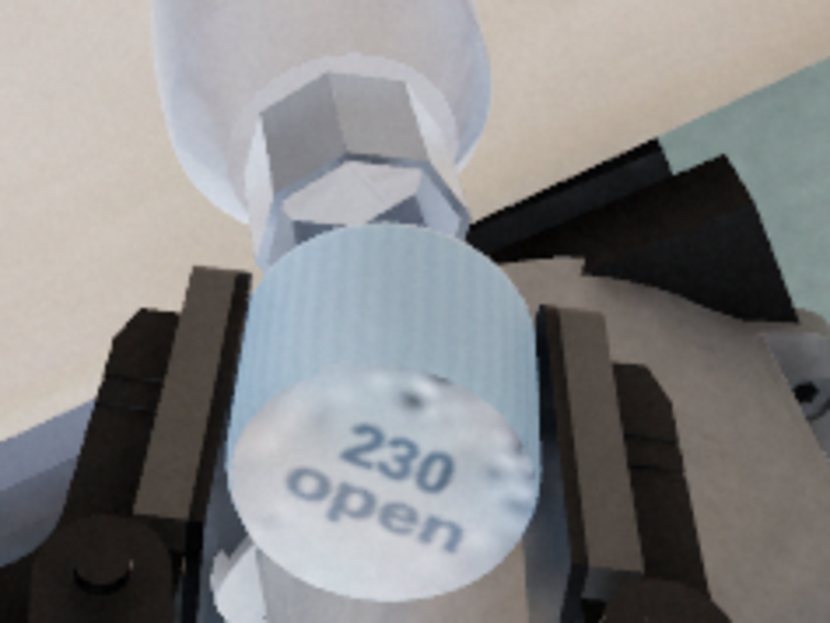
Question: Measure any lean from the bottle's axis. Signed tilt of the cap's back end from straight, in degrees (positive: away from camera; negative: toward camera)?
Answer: -5°
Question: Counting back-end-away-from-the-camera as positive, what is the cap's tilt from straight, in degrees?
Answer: -5 degrees
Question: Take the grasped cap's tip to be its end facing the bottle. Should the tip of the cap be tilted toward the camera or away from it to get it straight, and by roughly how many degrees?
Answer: Toward the camera, 5°
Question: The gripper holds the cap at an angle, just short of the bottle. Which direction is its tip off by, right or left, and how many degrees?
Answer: Right, 11 degrees
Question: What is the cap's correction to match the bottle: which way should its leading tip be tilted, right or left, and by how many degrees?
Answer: Left, 11 degrees
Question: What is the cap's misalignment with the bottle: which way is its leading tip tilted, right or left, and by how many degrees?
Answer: Right, 11 degrees
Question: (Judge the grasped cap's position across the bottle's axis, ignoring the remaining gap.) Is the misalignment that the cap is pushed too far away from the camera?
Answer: No
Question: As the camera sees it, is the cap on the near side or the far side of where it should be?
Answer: the near side
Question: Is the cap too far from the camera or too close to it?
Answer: Too close to the camera, by 3.4 mm.
